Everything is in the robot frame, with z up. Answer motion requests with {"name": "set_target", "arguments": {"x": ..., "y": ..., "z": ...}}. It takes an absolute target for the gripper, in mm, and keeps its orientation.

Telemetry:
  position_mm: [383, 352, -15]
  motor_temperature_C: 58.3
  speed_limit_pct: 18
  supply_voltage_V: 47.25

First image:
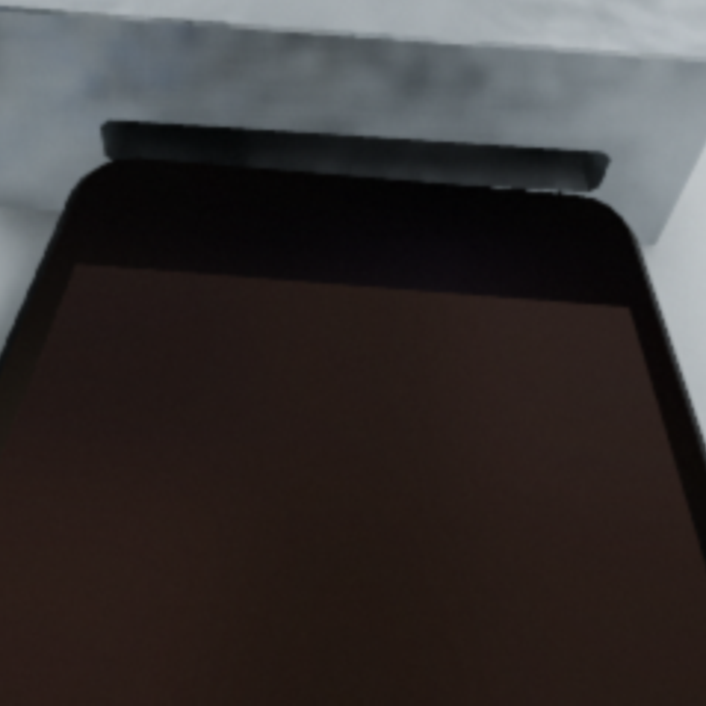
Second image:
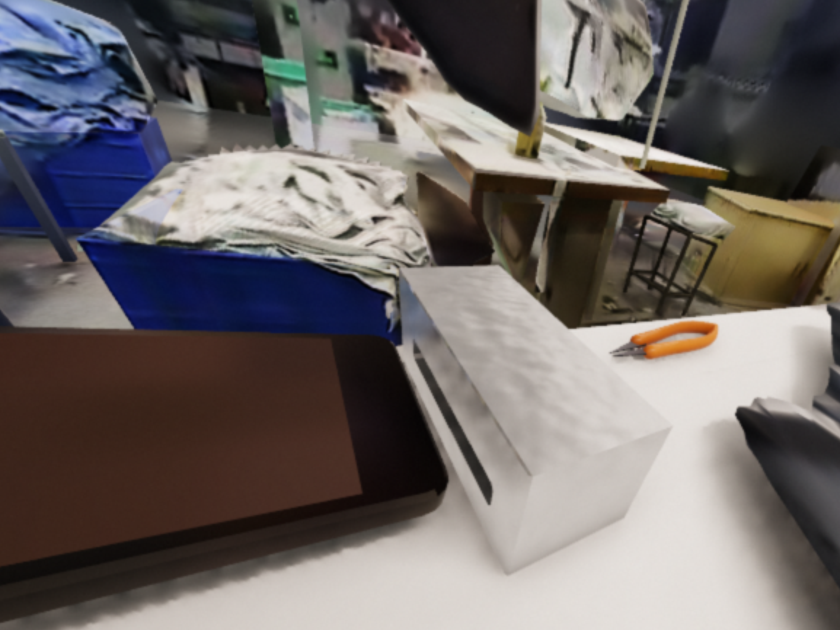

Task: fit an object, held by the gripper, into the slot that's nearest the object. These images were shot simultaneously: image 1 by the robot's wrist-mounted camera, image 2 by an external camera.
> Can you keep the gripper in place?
{"name": "set_target", "arguments": {"x": 383, "y": 352, "z": -15}}
